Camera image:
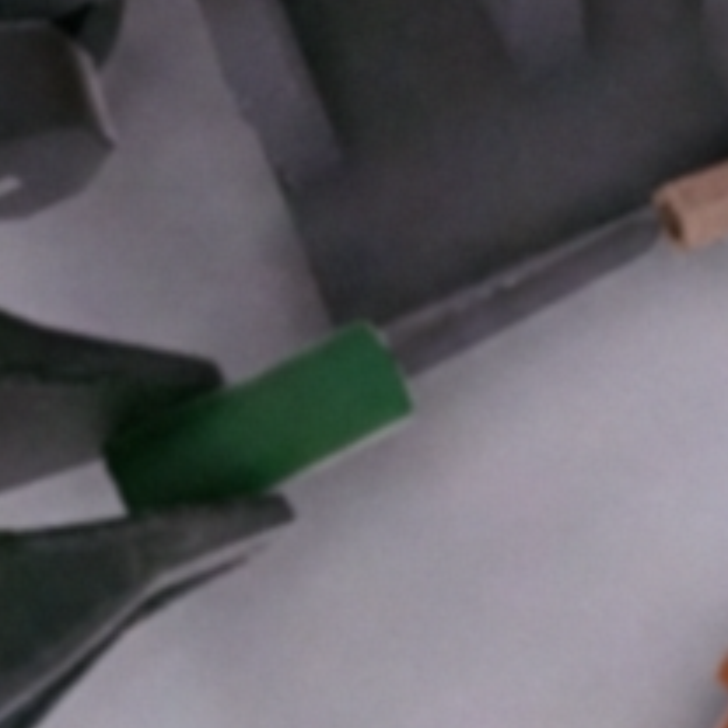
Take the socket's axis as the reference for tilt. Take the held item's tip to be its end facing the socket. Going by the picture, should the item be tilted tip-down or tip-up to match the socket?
tip-down

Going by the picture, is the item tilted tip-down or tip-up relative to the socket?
tip-up

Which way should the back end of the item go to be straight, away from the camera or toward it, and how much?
Away from the camera, 2 degrees.
